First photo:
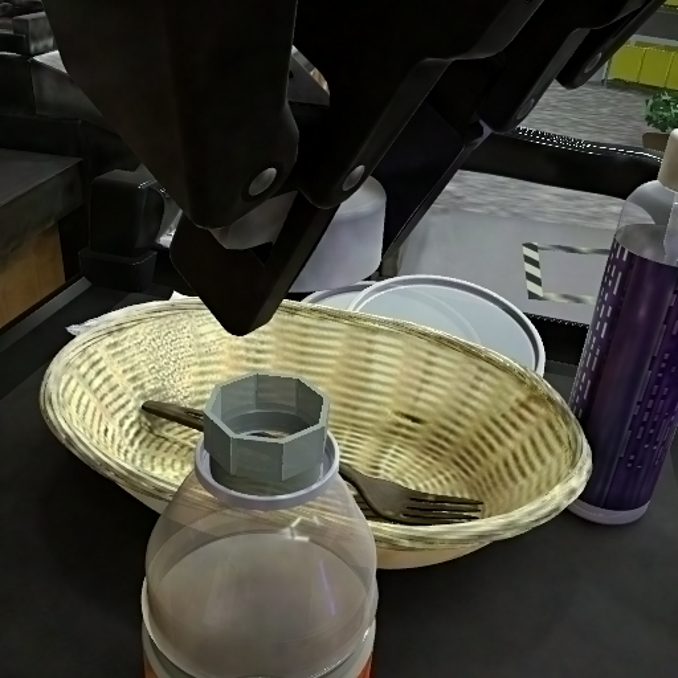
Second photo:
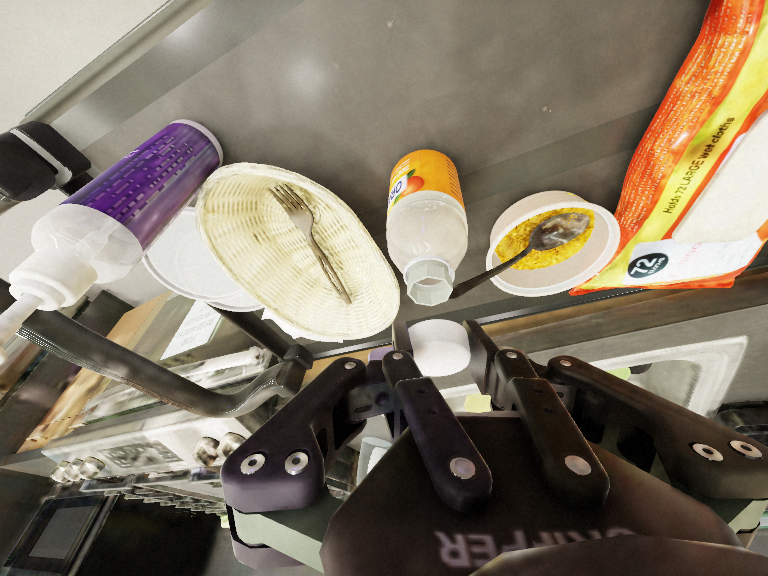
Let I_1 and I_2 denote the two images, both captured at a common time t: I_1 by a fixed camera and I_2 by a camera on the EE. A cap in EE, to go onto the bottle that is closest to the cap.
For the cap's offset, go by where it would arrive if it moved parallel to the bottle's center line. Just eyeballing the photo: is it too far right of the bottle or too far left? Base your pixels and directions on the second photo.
It's too far right.
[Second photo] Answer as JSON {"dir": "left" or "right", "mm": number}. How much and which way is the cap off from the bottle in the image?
{"dir": "right", "mm": 0.9}
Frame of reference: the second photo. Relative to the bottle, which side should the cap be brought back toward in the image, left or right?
Left
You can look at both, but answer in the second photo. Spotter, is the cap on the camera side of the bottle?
Yes
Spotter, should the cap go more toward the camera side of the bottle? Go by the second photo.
No
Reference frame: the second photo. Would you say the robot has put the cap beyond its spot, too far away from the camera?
No
